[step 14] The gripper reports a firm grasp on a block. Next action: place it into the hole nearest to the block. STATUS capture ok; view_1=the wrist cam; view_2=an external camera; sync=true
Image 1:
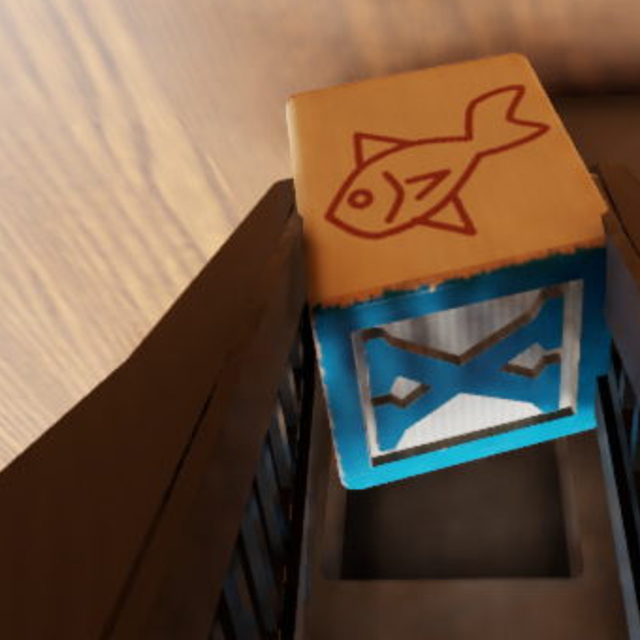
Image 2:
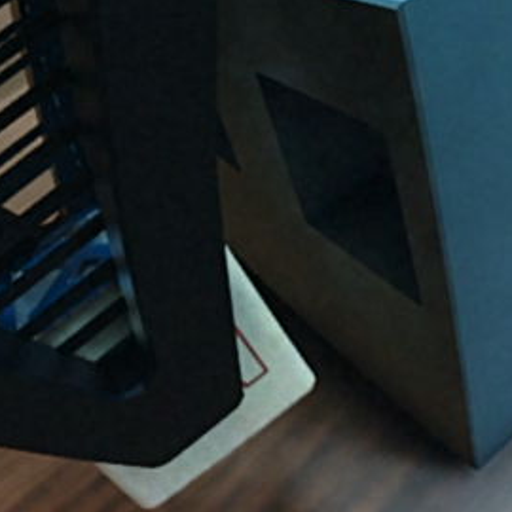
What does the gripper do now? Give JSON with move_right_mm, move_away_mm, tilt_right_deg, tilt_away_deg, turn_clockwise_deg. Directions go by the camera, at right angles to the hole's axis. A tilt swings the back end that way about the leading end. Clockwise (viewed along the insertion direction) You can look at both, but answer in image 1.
{"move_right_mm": -0.7, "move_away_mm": -2.2, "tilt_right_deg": 0, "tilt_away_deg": -5, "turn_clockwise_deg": 13}
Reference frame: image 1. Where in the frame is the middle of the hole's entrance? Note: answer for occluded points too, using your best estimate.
(448, 436)
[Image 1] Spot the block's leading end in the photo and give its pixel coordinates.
(447, 336)
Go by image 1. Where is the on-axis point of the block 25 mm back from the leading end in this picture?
(438, 189)
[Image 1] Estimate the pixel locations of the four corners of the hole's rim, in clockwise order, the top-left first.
(342, 326), (551, 321), (585, 577), (319, 580)
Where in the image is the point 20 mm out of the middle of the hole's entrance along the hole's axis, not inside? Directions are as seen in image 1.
(443, 356)
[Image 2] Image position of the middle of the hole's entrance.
(336, 186)
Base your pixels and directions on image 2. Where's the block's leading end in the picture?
(225, 269)
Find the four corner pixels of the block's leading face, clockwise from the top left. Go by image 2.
(145, 165), (206, 211), (322, 384), (238, 306)
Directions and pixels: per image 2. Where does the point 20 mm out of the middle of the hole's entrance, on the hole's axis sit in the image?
(224, 259)
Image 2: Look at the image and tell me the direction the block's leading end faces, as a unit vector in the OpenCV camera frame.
[0.76, -0.54, 0.35]
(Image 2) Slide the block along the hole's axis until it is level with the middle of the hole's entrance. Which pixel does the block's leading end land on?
(337, 196)
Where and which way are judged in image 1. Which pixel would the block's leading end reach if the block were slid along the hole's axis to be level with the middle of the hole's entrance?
(453, 418)
